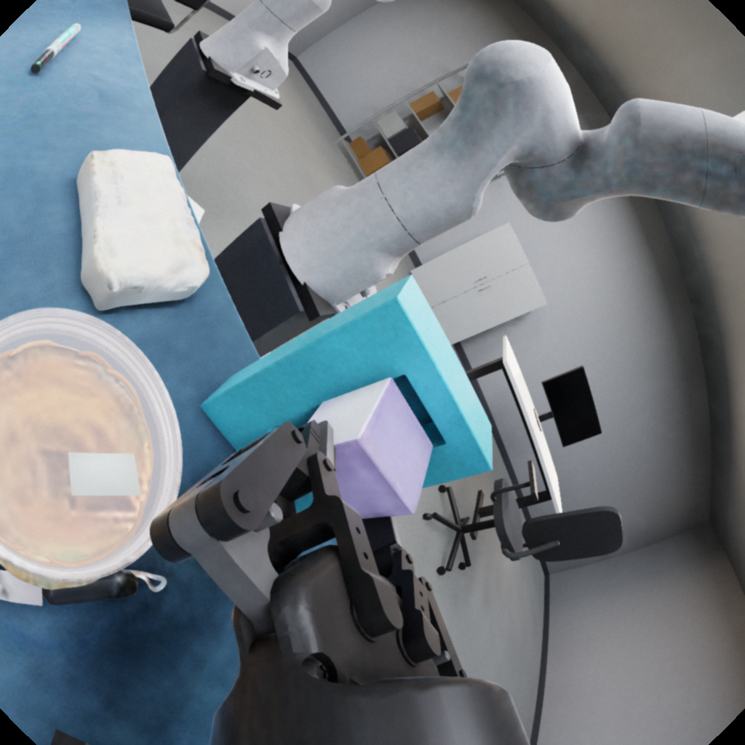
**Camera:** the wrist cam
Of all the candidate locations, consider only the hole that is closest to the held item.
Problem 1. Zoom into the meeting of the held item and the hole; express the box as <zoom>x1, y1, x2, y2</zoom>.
<zoom>270, 340, 510, 580</zoom>
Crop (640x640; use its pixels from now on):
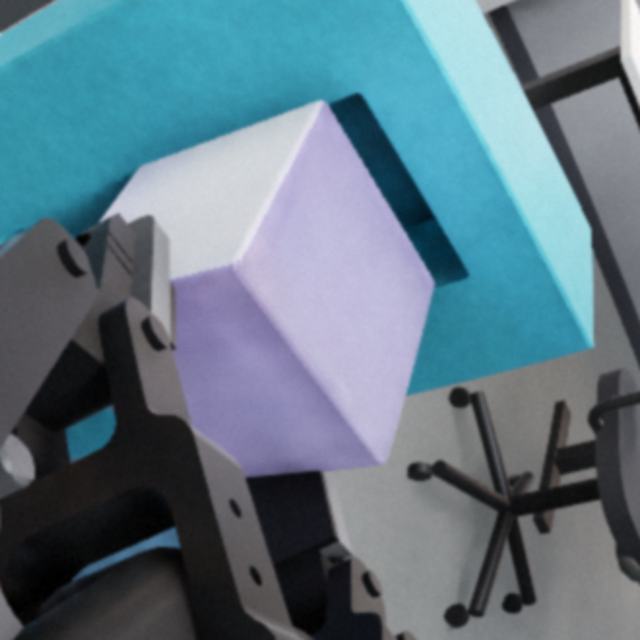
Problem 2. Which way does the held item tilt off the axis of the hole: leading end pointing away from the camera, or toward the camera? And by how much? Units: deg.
toward, 3°
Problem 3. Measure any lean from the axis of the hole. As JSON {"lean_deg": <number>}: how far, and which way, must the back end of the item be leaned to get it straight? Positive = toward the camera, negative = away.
{"lean_deg": 3}
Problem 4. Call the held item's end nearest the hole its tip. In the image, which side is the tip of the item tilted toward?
Right
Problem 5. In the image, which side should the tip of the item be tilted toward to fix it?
Left
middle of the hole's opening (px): [316, 224]
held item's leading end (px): [286, 222]
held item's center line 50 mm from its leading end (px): [203, 392]
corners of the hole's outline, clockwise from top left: [163, 170], [360, 91], [471, 277], [281, 330]
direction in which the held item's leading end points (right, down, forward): [0.31, -0.51, 0.80]
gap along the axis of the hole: 2.4 mm
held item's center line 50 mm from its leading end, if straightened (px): [218, 390]
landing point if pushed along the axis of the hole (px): [288, 216]
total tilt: 4°
